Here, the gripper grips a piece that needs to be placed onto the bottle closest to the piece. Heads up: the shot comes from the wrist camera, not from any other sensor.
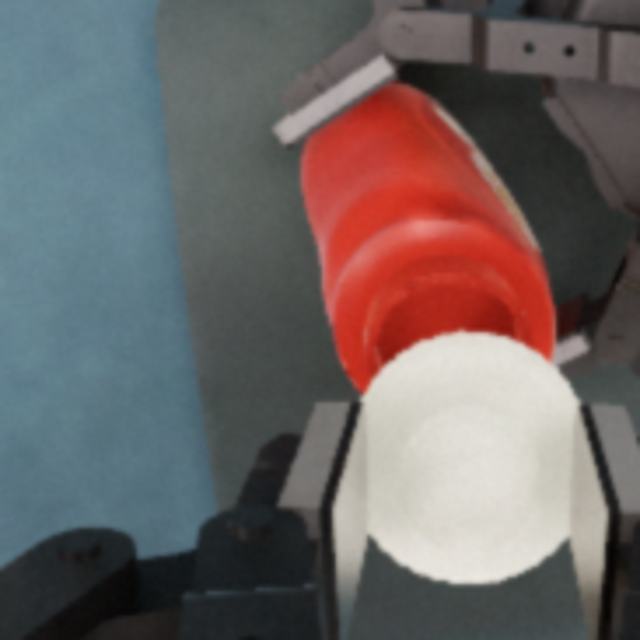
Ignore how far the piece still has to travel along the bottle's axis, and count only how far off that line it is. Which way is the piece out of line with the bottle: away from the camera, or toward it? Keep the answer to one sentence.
It is out of line away from the camera.
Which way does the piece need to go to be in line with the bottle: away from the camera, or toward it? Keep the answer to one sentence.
It needs to go toward the camera.
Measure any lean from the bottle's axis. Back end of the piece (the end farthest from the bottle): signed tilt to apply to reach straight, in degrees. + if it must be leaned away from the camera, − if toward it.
14°
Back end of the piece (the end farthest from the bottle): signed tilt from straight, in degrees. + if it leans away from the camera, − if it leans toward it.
-14°
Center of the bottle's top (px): (449, 352)
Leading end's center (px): (469, 450)
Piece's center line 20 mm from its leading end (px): (469, 476)
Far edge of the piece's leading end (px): (489, 563)
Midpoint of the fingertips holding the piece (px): (469, 482)
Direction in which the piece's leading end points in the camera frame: [0.04, -0.22, 0.98]
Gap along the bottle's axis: 22 mm
